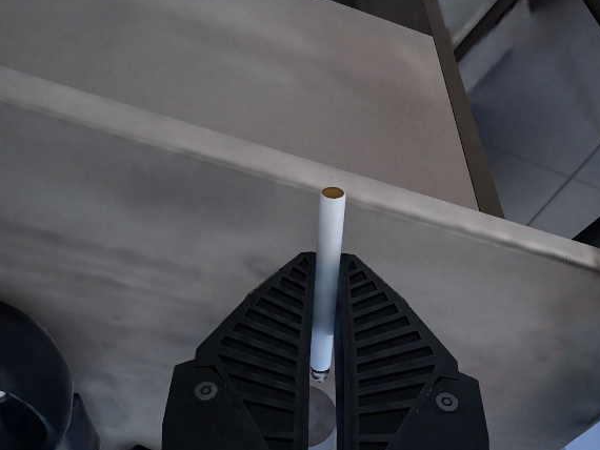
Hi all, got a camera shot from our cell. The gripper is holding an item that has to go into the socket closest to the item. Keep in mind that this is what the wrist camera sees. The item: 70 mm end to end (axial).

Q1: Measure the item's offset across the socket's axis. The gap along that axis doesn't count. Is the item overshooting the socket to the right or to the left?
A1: right

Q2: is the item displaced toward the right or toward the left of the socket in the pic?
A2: toward the right

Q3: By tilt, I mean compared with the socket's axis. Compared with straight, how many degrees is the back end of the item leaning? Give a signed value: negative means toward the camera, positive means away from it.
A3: +8°

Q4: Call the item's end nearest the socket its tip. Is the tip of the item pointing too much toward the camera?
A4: Yes
